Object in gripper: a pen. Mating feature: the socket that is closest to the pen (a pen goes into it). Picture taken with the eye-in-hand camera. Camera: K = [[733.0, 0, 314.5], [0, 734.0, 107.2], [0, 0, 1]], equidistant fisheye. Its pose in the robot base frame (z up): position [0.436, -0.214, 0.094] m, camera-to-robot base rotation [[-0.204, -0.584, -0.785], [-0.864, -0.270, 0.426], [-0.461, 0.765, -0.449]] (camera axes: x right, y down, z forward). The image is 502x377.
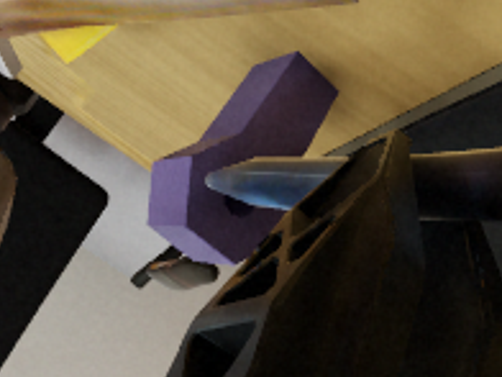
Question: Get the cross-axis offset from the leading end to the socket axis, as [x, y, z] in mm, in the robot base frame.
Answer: [-7.2, -5.2, -1.5]
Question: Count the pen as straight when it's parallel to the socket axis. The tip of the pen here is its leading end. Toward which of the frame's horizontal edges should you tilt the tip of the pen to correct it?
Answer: Toward the bottom edge
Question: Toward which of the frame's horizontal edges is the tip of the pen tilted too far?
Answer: Toward the top edge
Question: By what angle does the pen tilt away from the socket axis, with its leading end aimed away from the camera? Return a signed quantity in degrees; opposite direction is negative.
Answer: 2
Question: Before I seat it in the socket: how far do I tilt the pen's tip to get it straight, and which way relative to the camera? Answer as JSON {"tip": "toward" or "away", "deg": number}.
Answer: {"tip": "toward", "deg": 2}
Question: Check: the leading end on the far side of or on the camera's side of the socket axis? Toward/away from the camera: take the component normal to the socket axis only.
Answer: camera's side
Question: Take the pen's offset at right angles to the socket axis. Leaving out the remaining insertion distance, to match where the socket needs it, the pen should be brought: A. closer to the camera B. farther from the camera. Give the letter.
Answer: B
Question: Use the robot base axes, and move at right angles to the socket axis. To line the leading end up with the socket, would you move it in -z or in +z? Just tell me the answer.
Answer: -z
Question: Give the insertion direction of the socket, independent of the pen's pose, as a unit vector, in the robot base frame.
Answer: [-0.59, 0.81, 0.00]
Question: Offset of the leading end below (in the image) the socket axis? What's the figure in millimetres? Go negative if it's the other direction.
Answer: -4
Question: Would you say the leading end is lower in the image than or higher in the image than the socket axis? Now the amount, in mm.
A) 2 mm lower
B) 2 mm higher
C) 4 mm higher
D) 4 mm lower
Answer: C
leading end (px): (213, 180)
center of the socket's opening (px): (240, 197)
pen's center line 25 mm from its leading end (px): (267, 181)
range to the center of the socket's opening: 17.5 cm
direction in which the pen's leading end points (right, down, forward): [-0.55, 0.08, 0.83]
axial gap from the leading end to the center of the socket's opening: 2 mm
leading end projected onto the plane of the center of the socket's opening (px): (210, 180)
